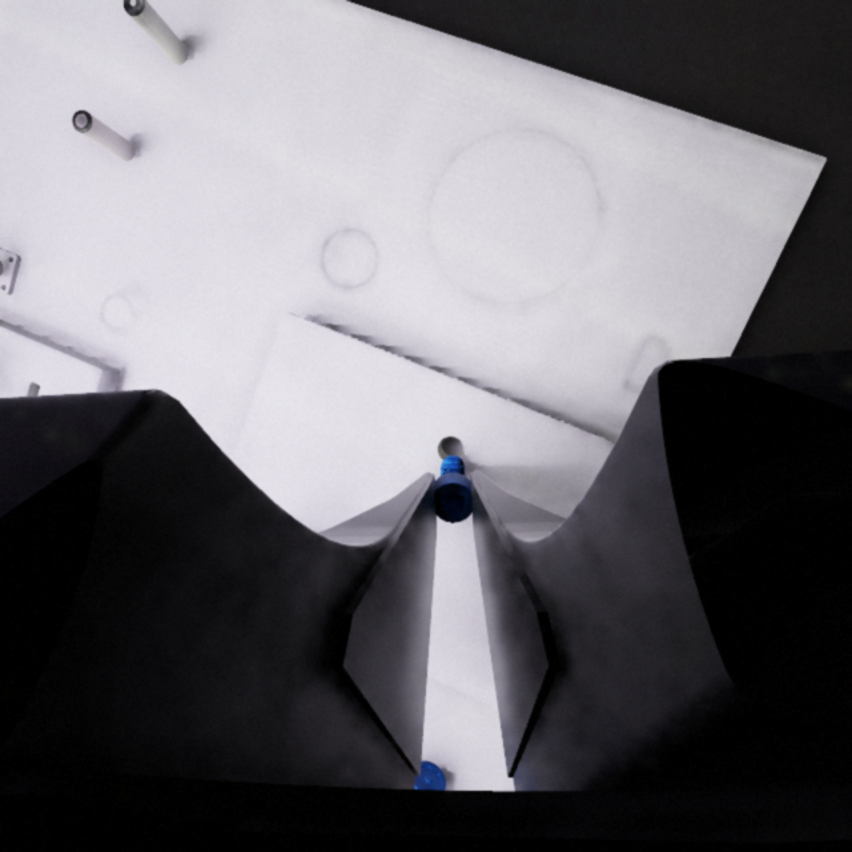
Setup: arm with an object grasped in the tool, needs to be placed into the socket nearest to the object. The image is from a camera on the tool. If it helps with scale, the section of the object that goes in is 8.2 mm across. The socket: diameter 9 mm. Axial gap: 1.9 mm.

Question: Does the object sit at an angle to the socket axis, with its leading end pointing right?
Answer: No

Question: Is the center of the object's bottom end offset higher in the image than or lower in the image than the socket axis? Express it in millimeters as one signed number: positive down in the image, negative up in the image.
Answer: 5.5

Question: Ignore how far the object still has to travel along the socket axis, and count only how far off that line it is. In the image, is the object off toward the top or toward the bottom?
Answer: Bottom

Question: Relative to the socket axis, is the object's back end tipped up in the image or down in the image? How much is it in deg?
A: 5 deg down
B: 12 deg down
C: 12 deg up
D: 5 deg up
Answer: B

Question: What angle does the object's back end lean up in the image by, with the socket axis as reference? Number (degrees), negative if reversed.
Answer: -12
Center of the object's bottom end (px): (452, 465)
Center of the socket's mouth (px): (450, 449)
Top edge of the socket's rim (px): (450, 436)
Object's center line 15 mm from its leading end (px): (452, 483)
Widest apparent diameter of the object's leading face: 23 px
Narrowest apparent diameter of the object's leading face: 22 px
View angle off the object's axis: 22 deg
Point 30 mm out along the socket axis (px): (444, 464)
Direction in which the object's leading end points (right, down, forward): [0.06, -0.29, 0.96]
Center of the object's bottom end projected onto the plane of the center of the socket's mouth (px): (453, 464)
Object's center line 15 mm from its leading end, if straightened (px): (449, 474)
